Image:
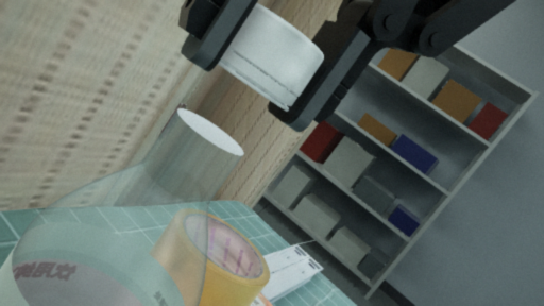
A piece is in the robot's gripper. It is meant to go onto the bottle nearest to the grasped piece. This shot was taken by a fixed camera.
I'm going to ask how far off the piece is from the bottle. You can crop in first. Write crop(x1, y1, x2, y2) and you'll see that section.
crop(80, 0, 310, 230)
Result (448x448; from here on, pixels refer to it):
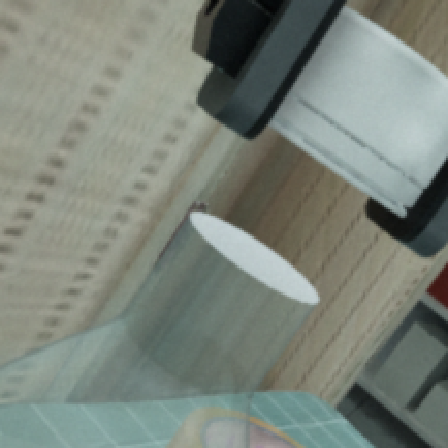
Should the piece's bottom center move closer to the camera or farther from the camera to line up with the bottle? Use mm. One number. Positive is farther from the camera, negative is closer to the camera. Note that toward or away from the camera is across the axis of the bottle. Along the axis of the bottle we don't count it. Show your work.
Bottom at (327, 164), bottle at (256, 257)
Gap along the axis ≈ 19.9 mm
Pushed straight on, it lands at (259, 261)
Its miss has a component of 1.7 px closer to the camera
Scale that way ≈ 1.25 px/mm
Offset = 1.7 / 1.25 = 1.4 mm
Answer: 1.4
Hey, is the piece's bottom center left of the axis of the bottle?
No
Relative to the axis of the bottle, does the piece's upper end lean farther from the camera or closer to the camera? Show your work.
If it were straight, the piece would be seen about 86° from end-on
It's seen about 89° from end-on
Its upper end leans 89 - 86 = 3° farther from the camera, so its bottom points closer to the camera
Answer: Farther
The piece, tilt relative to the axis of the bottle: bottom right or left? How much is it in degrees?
Right, 1°
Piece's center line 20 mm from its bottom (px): (397, 60)
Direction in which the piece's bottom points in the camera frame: [-0.57, 0.81, 0.12]
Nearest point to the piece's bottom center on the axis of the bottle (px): (322, 160)
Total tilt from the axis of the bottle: 3°
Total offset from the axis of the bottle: 1.7 mm
